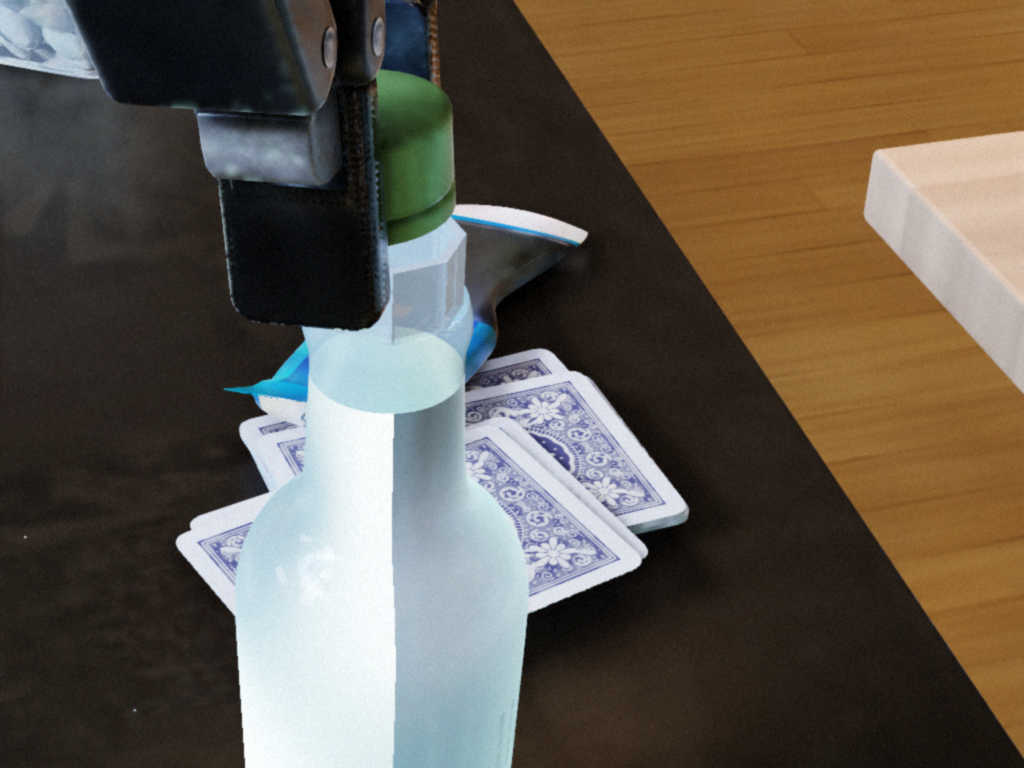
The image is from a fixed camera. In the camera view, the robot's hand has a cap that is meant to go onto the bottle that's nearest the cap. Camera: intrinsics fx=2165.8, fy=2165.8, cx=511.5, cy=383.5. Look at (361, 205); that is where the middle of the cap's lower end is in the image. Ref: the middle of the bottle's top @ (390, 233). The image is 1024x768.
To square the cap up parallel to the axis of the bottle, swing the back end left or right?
right

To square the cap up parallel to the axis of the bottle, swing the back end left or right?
right

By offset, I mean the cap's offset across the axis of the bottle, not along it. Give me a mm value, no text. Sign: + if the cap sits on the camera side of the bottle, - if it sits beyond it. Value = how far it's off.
1.5

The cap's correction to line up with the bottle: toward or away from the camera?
Away

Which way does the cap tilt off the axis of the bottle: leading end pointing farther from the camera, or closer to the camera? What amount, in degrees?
closer, 3.6 deg

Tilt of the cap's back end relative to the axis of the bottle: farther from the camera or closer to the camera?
farther
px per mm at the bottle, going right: 6.8
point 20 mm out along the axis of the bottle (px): (393, 112)
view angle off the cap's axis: 63.5 deg
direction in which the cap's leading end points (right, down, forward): [0.02, 0.85, 0.52]

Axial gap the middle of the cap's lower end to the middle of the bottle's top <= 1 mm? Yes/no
no
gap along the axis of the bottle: 5.5 mm
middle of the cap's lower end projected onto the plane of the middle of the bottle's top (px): (361, 238)
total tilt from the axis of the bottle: 5.2 deg
